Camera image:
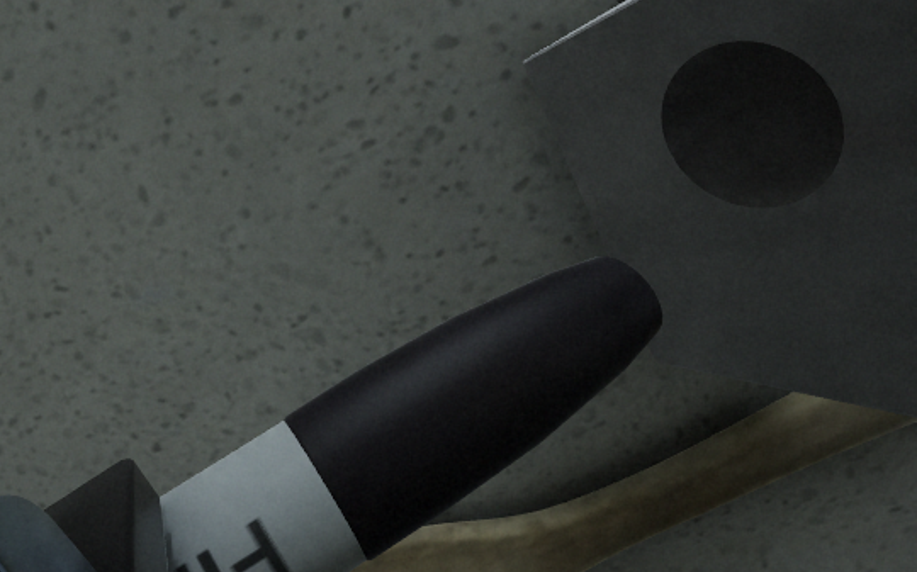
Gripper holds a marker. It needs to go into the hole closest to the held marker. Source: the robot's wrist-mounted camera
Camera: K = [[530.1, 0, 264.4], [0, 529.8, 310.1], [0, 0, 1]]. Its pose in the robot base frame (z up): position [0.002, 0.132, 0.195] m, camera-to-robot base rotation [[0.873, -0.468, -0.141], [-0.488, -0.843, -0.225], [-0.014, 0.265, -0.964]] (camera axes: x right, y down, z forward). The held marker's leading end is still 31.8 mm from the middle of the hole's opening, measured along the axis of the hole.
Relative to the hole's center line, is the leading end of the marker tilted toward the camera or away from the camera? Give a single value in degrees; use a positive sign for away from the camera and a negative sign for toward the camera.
-1

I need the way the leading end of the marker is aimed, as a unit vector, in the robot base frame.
[0.97, 0.00, -0.23]

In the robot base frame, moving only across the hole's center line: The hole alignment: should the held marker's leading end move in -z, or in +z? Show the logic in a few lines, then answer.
Move down in the image ≈ -10.7 mm, along [0.12, -0.88, 0.46]
Move away from the camera ≈ -1.9 mm, along [-0.22, -0.48, -0.85]
z: -10.7 × 0.46 + -1.9 × -0.85 = -3.3 mm
So: -z

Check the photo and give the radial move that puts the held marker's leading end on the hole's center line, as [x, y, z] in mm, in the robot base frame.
[-0.9, 10.3, -3.4]

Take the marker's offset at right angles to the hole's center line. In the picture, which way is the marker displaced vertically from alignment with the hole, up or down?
Down

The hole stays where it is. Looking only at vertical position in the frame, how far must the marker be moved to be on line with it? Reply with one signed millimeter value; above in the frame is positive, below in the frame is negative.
+10.7 mm

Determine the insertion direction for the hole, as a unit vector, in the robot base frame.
[0.97, 0.00, -0.25]

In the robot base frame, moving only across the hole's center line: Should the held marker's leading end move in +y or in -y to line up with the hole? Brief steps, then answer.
Move down in the image ≈ -10.7 mm, along [0.12, -0.88, 0.46]
Move away from the camera ≈ -1.9 mm, along [-0.22, -0.48, -0.85]
y: -10.7 × -0.88 + -1.9 × -0.48 = 10.3 mm
So: +y
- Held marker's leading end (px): [622, 295]
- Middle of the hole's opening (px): [741, 129]
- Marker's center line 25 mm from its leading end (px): [482, 386]
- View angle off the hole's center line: 41 degrees
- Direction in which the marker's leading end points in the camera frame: [0.85, -0.51, 0.09]
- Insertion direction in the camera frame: [0.85, -0.52, 0.11]
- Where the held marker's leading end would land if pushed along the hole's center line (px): [785, 187]
